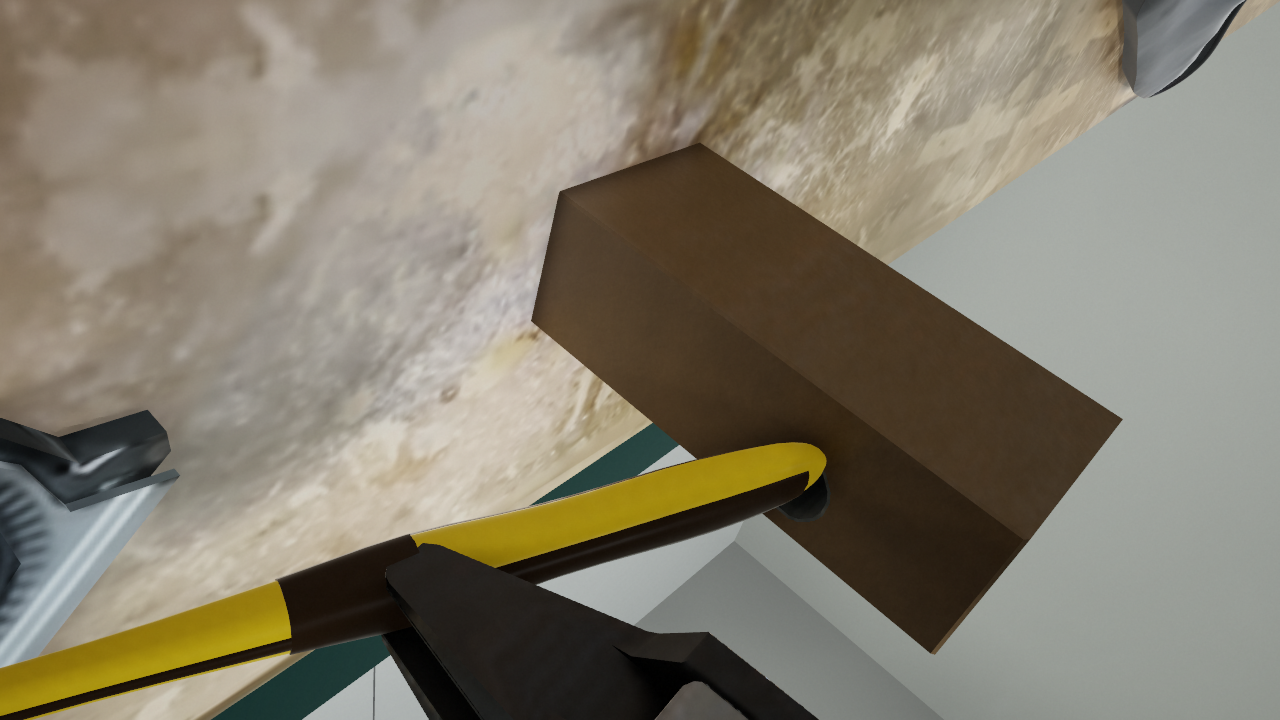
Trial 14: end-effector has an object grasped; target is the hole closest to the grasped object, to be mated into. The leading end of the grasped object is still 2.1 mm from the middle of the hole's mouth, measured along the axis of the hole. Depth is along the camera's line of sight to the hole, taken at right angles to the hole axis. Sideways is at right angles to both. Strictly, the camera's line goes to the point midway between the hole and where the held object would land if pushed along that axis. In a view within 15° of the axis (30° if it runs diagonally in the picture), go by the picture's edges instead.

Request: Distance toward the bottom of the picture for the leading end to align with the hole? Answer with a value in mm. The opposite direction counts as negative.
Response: 0.5

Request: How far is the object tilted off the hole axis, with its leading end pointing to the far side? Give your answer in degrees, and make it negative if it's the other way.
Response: -5

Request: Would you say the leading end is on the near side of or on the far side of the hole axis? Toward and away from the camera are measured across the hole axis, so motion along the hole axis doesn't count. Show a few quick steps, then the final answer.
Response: Leading end at [819, 462], hole at [796, 485]
Gap along the axis ≈ 2.1 mm
Pushed straight in, it lands at [826, 456]
Its miss has a component of 42.6 px to the near side
Scale that way ≈ 4.53 px/mm
Offset = 42.6 / 4.53 = 9.4 mm
So: near side
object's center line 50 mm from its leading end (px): [527, 546]
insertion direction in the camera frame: [0.65, -0.37, 0.66]
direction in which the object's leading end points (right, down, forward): [0.84, -0.16, 0.51]
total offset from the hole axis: 9.4 mm
